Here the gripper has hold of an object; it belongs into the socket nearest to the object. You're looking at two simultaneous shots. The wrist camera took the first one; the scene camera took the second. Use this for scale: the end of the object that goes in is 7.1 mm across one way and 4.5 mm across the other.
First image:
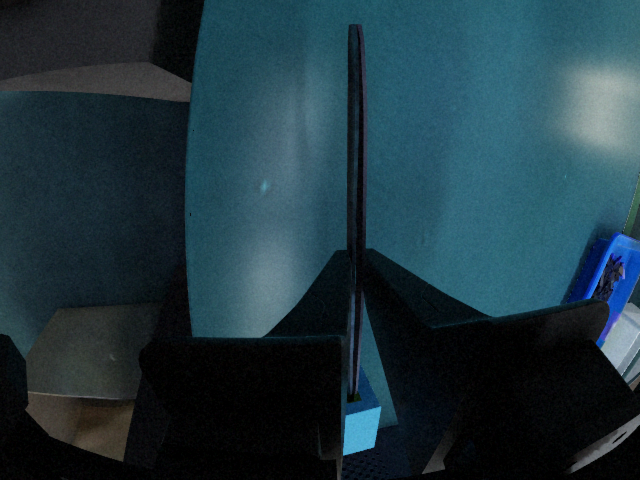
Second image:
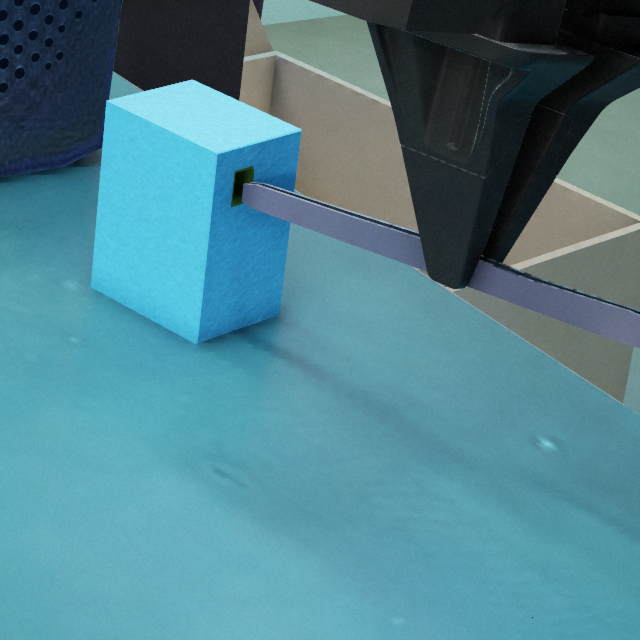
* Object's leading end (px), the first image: [351, 390]
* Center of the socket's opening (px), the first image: [351, 394]
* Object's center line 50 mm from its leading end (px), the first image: [354, 321]
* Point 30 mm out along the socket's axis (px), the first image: [352, 354]
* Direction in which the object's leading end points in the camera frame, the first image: [0.04, 0.87, 0.49]
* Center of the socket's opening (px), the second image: [242, 186]
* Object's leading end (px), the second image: [247, 191]
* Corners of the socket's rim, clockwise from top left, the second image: [235, 172], [253, 167], [249, 199], [232, 204]
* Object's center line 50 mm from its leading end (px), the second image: [384, 240]
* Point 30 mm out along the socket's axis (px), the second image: [320, 224]
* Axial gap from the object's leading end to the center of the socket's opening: 2 mm
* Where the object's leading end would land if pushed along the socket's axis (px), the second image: [241, 188]
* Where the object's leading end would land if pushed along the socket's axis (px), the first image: [351, 393]
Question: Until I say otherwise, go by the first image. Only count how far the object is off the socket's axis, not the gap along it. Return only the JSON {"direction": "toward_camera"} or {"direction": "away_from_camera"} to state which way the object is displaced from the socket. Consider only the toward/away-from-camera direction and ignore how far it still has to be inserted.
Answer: {"direction": "away_from_camera"}
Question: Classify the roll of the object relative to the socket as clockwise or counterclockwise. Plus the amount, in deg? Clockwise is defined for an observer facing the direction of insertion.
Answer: Clockwise, 4°
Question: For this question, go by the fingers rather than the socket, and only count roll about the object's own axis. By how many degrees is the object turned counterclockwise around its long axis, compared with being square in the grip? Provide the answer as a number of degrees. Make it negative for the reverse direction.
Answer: 8
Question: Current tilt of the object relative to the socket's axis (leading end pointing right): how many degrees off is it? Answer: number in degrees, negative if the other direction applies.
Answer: 0
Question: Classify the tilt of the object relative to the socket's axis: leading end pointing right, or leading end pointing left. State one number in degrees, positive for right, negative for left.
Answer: 0
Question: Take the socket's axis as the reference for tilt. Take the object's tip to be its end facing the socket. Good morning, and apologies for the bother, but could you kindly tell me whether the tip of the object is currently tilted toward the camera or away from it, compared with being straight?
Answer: Away
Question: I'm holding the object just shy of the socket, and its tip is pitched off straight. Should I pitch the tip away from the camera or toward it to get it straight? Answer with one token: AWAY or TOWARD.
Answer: TOWARD
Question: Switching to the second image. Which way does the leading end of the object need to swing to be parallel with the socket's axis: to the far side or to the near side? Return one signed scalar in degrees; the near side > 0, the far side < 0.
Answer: 1
